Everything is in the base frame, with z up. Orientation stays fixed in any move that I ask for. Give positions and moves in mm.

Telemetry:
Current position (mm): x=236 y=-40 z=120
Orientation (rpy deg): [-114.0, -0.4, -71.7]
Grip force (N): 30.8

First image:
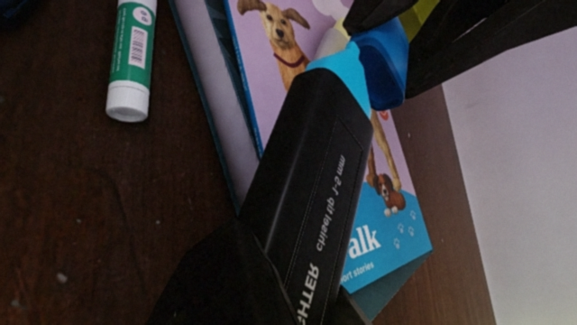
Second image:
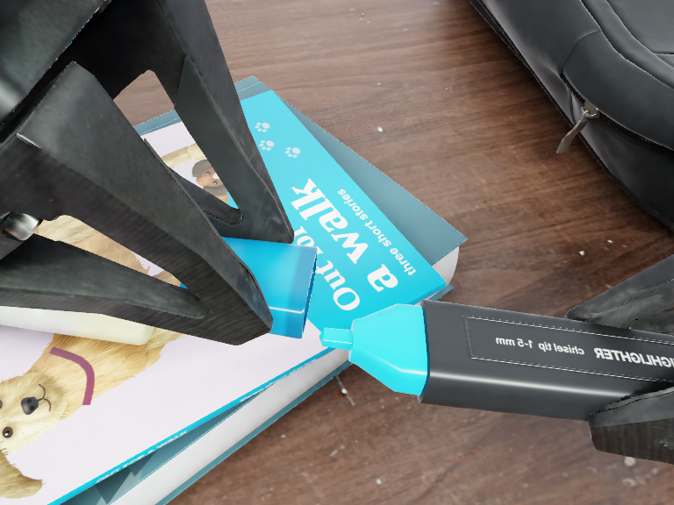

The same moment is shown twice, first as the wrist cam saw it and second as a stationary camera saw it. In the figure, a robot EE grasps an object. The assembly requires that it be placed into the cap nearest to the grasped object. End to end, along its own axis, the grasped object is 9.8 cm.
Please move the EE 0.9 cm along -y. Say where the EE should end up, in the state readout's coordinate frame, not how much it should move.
x=236 y=-49 z=120
